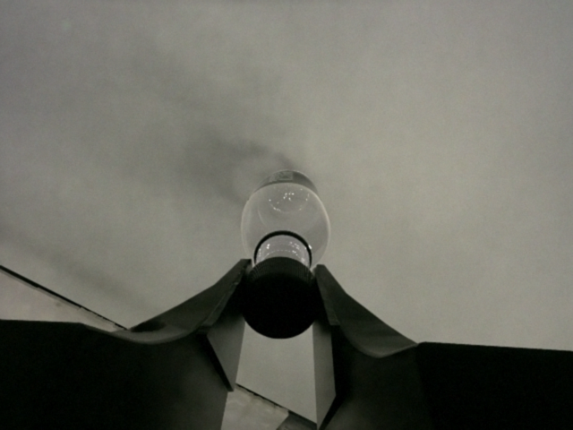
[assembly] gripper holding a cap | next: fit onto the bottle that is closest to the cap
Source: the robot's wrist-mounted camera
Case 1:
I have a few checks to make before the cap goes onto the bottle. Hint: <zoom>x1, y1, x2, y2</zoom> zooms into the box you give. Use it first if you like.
<zoom>210, 170, 370, 330</zoom>
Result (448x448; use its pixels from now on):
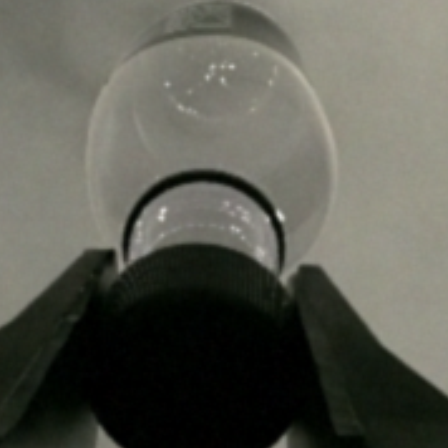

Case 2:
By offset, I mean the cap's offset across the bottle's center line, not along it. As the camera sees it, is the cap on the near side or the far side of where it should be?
the near side

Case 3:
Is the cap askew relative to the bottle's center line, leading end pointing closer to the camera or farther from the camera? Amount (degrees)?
2.0° closer

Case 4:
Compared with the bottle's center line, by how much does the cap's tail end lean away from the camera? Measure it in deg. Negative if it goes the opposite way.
2.0
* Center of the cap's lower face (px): [198, 332]
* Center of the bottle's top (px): [201, 284]
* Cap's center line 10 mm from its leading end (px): [194, 372]
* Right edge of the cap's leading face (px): [298, 339]
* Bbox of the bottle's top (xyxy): [130, 218, 273, 347]
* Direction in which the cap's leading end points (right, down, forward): [0.03, -0.34, 0.94]
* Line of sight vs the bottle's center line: 27.6°
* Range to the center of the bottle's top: 16.1 cm
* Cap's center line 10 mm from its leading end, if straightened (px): [195, 370]
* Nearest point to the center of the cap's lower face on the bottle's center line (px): [196, 355]
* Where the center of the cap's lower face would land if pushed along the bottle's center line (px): [202, 264]
